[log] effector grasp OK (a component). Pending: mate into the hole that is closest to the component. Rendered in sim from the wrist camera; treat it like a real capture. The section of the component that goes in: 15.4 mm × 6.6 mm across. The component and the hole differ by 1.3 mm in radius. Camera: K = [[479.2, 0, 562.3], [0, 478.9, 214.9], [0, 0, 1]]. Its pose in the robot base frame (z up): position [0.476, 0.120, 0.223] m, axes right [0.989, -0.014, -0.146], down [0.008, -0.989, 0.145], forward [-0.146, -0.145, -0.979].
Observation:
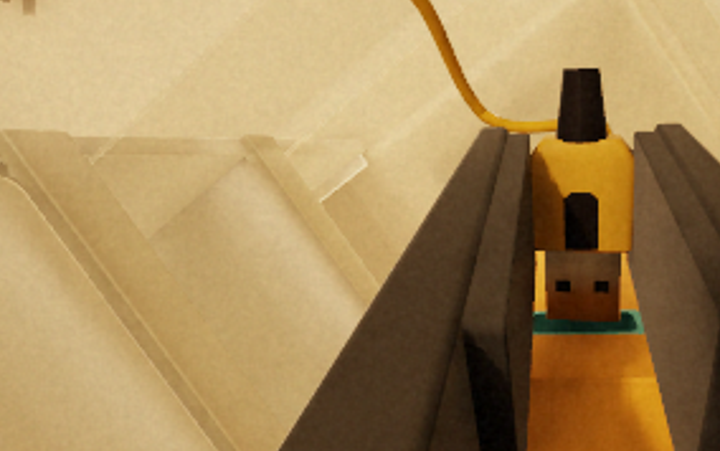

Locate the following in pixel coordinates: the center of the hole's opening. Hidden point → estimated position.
[583, 321]
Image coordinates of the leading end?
[583, 314]
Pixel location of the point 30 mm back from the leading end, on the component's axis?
[581, 132]
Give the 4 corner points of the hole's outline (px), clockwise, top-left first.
[533, 313], [631, 311], [639, 331], [530, 332]
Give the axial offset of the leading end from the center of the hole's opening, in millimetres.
3 mm
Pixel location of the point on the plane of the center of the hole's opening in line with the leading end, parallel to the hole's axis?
[583, 328]
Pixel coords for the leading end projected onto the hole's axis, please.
[583, 307]
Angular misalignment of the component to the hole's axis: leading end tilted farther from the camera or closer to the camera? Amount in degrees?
Farther, 10°
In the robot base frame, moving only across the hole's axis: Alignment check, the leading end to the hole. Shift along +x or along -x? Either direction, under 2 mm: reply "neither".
neither
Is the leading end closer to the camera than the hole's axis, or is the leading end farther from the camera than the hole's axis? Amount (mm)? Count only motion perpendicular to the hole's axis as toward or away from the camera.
Closer, 3 mm
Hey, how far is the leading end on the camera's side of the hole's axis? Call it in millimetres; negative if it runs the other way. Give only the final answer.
3
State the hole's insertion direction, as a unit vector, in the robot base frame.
[0.00, -1.00, 0.00]
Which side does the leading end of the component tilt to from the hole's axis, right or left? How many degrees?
0°
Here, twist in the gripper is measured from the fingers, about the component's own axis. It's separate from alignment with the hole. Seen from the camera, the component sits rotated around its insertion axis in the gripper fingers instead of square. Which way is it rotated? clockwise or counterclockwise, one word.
clockwise
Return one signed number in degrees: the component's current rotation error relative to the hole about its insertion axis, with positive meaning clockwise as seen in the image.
6
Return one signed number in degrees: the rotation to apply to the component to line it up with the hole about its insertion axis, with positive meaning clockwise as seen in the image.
-6
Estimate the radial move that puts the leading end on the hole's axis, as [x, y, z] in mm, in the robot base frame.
[-0.3, 0.0, -3.3]
